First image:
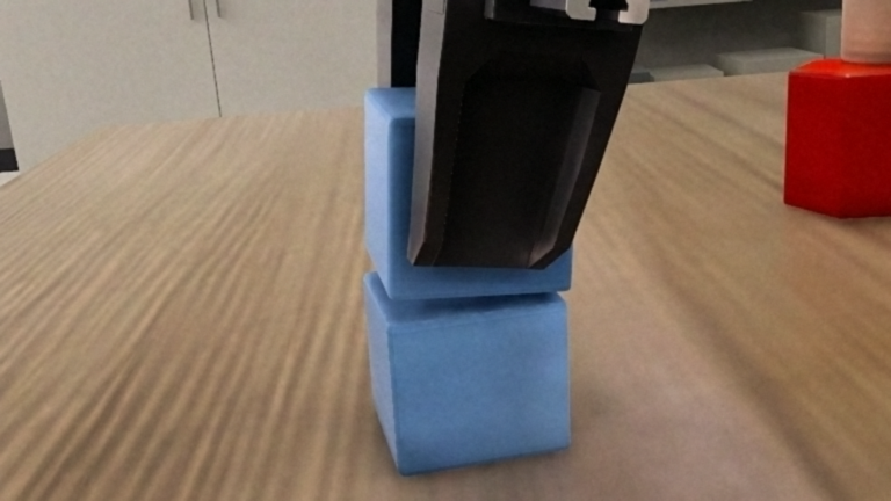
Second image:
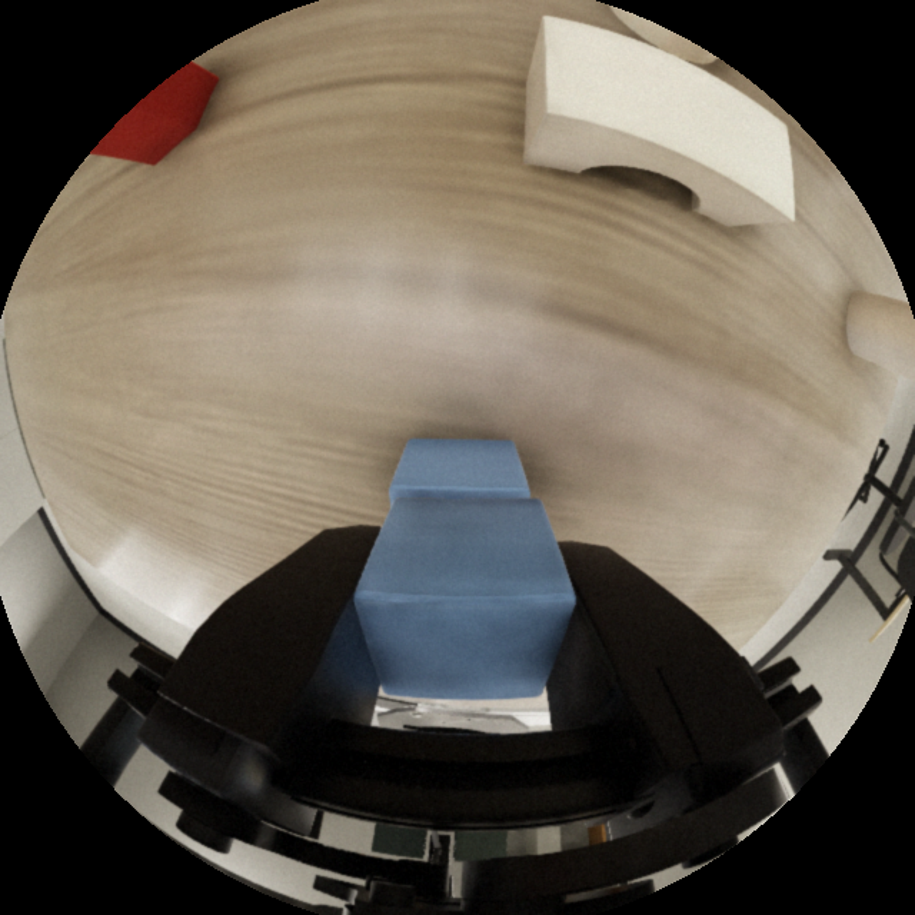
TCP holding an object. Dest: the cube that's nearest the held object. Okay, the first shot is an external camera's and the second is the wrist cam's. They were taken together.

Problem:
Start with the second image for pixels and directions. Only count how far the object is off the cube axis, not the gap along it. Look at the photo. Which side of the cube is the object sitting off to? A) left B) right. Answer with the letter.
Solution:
B
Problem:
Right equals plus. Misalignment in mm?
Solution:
2.1 mm
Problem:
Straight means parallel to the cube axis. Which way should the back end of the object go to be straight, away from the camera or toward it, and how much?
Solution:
Away from the camera, 5 degrees.
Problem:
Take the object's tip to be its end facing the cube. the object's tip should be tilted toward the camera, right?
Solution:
yes
